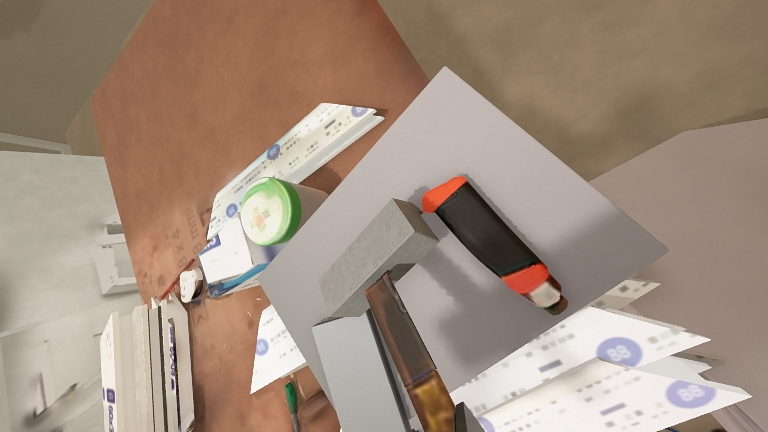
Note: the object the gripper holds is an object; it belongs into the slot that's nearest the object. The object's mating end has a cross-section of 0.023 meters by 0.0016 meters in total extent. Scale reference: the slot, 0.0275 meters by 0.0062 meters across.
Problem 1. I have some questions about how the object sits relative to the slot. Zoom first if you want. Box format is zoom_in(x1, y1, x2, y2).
zoom_in(290, 230, 470, 410)
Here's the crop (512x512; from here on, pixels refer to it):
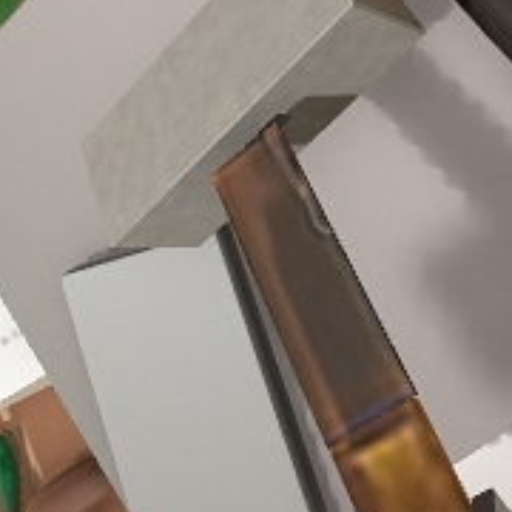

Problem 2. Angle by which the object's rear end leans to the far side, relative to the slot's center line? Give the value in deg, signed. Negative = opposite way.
6

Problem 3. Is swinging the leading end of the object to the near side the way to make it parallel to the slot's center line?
no

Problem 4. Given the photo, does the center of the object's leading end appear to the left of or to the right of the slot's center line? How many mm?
2 mm left

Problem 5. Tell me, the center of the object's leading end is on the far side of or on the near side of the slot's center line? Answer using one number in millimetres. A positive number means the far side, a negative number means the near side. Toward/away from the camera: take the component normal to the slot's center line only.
-14

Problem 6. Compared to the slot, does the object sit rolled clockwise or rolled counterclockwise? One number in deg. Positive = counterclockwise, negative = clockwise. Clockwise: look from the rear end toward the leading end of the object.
-6

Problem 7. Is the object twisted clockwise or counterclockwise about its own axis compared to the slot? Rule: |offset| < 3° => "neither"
clockwise
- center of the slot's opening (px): (252, 147)
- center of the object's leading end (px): (243, 149)
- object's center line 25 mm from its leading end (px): (288, 243)
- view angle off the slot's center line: 62°
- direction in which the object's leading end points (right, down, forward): [-0.42, -0.71, 0.57]
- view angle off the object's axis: 68°
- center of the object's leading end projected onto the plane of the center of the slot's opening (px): (233, 126)
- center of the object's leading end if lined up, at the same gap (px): (262, 168)
